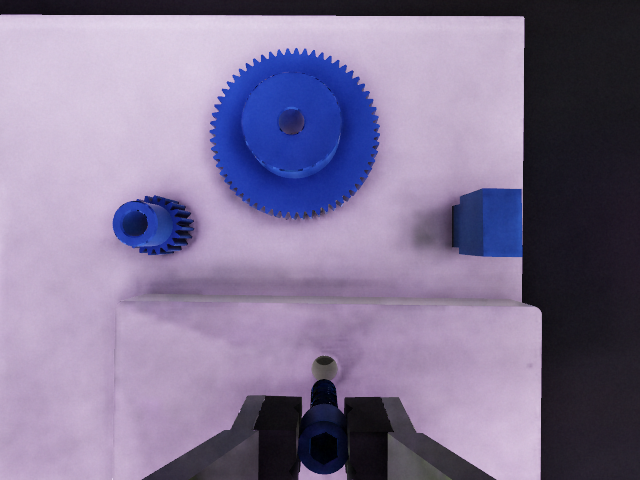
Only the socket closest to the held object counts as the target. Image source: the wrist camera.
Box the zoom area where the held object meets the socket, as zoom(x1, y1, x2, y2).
zoom(250, 330, 400, 480)
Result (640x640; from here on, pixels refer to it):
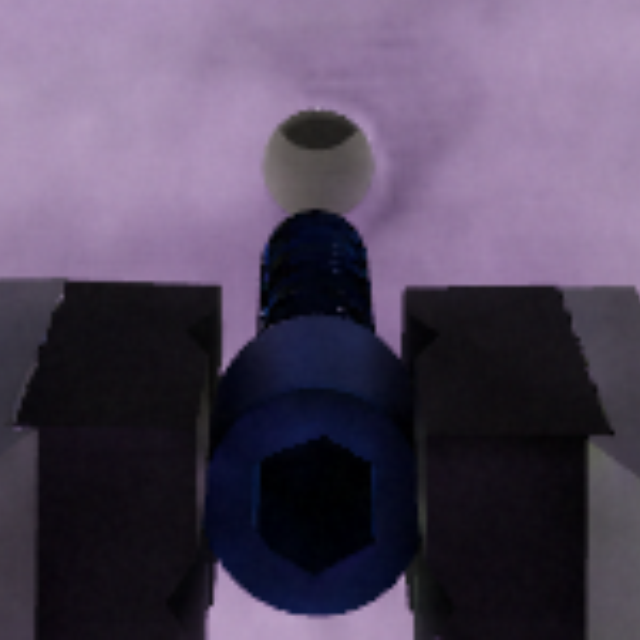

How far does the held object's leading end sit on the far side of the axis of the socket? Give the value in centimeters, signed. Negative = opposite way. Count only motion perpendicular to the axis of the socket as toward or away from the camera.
0.44

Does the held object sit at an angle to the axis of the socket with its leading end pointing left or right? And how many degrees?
0°

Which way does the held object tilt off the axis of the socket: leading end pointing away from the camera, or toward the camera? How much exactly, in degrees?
Away, 1°
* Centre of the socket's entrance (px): (318, 165)
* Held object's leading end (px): (314, 259)
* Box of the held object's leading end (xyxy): [261, 205, 368, 313]
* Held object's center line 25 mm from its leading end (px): (312, 477)
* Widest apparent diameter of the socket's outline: 110 px
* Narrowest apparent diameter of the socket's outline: 108 px
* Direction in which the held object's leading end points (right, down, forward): [0.02, 0.02, 1.00]
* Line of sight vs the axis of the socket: 23°
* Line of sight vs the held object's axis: 26°
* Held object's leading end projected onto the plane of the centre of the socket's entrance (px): (314, 218)
